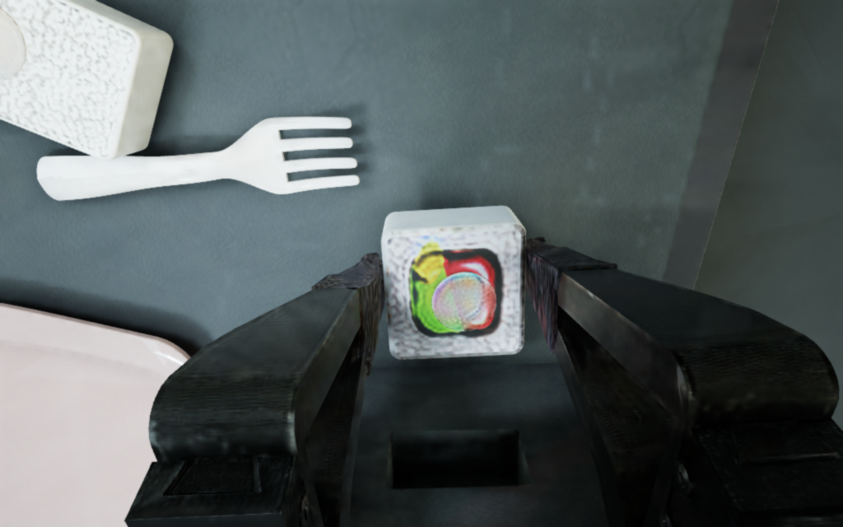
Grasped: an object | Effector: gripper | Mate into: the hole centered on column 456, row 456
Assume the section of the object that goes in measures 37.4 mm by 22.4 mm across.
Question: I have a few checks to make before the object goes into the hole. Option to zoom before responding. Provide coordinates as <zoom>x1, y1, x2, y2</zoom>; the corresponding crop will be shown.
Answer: <zoom>270, 137, 660, 527</zoom>
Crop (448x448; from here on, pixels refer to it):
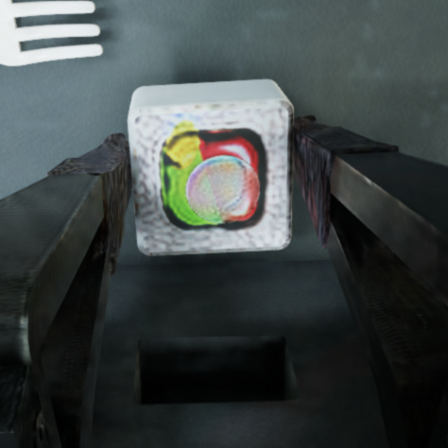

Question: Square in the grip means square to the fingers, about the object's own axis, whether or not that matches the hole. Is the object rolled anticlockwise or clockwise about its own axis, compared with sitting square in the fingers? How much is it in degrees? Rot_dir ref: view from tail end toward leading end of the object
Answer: 1 degree anticlockwise

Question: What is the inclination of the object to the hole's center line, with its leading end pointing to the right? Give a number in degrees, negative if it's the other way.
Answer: +1

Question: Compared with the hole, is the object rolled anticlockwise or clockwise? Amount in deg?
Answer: 1 degree anticlockwise

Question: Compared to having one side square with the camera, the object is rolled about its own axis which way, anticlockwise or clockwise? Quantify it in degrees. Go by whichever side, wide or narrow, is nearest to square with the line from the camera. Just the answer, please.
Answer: 3 degrees anticlockwise

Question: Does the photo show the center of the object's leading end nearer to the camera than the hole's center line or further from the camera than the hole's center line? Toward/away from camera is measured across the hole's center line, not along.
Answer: further

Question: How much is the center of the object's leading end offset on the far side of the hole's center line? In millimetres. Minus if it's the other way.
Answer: +18.2

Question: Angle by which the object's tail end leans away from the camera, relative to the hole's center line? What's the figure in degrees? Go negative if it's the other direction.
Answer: +3

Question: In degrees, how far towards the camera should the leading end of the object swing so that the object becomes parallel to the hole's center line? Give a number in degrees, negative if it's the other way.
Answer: -3
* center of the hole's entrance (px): (213, 367)
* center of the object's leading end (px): (212, 236)
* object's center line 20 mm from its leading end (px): (210, 162)
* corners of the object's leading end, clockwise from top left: (143, 221), (275, 215), (289, 252), (140, 258)
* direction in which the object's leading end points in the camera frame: [0.04, 0.95, 0.31]

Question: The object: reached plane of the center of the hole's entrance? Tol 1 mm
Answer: no
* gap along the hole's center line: 26.3 mm
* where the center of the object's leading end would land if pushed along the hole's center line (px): (213, 321)
